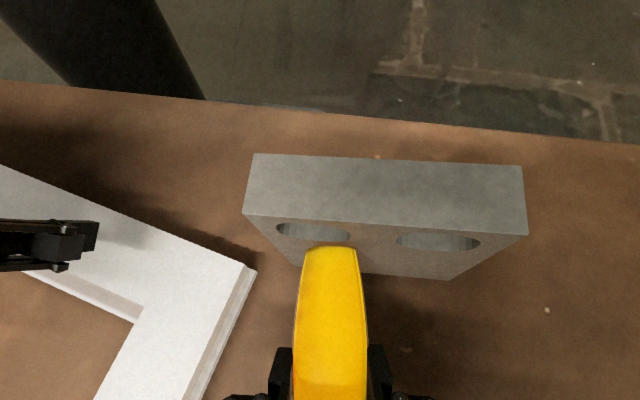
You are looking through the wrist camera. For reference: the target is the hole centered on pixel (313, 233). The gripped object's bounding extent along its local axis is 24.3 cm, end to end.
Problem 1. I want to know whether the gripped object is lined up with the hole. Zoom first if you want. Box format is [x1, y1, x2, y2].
[210, 120, 490, 400]
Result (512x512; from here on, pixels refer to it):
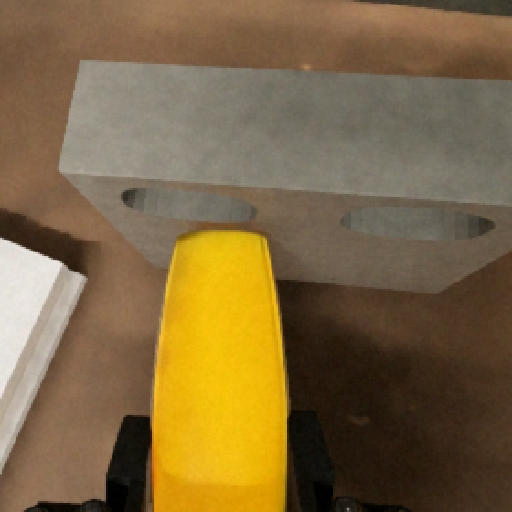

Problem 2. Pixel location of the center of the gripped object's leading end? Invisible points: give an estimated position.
(221, 232)

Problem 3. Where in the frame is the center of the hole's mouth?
(188, 206)

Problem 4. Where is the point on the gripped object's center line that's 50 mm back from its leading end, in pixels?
(220, 441)

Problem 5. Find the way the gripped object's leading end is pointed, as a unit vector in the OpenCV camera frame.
[0.02, -0.89, 0.46]

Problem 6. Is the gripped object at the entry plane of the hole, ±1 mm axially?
yes

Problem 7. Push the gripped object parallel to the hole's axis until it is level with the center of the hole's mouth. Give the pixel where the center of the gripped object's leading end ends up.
(221, 229)

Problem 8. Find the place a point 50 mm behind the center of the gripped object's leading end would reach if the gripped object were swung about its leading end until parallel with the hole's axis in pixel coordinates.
(199, 439)

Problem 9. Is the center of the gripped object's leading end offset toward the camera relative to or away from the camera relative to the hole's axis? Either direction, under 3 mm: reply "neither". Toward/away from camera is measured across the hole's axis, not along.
away

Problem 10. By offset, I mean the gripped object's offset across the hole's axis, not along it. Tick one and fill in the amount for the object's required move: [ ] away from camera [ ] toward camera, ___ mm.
Toward camera, 19.3 mm

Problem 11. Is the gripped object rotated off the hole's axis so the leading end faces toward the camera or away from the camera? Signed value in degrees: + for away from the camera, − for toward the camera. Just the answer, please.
6.7

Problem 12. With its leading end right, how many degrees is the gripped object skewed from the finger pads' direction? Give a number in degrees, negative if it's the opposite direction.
-1.1
